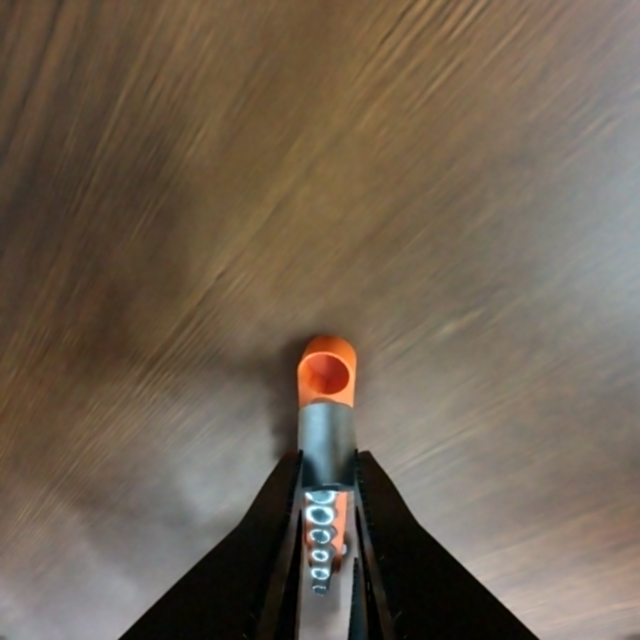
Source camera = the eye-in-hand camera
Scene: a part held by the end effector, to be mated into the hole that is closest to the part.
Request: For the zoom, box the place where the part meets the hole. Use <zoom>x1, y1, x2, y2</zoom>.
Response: <zoom>220, 320, 450, 550</zoom>
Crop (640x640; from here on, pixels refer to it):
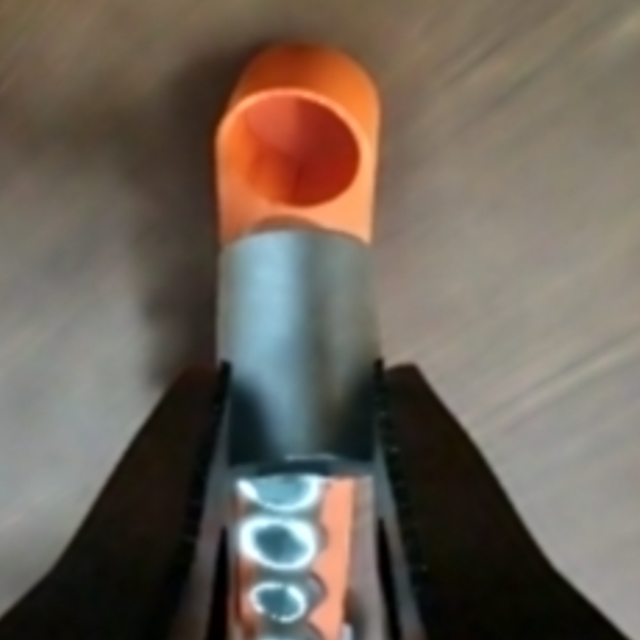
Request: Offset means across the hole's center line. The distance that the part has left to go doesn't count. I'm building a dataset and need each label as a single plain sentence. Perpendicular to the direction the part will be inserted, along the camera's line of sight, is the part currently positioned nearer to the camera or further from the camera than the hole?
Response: It is positioned nearer to the camera.
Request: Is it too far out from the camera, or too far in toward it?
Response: Too far in toward the camera, 1.2 mm.
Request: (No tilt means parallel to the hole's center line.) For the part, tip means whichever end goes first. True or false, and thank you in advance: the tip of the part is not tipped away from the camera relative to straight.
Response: True
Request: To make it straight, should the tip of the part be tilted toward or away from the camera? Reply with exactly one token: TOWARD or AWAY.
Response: AWAY
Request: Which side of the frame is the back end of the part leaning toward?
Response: Right
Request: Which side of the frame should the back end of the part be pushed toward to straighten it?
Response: Left
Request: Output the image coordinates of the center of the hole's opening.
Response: (292, 152)
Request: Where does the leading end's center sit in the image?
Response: (296, 252)
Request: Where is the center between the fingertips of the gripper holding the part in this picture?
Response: (302, 421)
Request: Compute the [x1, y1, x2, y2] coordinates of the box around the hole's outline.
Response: [226, 95, 359, 207]
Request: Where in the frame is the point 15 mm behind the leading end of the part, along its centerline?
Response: (301, 408)
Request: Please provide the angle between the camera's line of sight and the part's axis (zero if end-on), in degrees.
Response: 71.2
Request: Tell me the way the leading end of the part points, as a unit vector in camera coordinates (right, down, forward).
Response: [-0.02, -0.84, 0.54]
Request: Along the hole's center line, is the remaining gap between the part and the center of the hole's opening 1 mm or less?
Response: no
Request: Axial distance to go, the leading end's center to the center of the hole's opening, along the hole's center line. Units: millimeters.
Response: 17.7 mm
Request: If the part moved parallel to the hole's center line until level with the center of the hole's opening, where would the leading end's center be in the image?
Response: (321, 151)
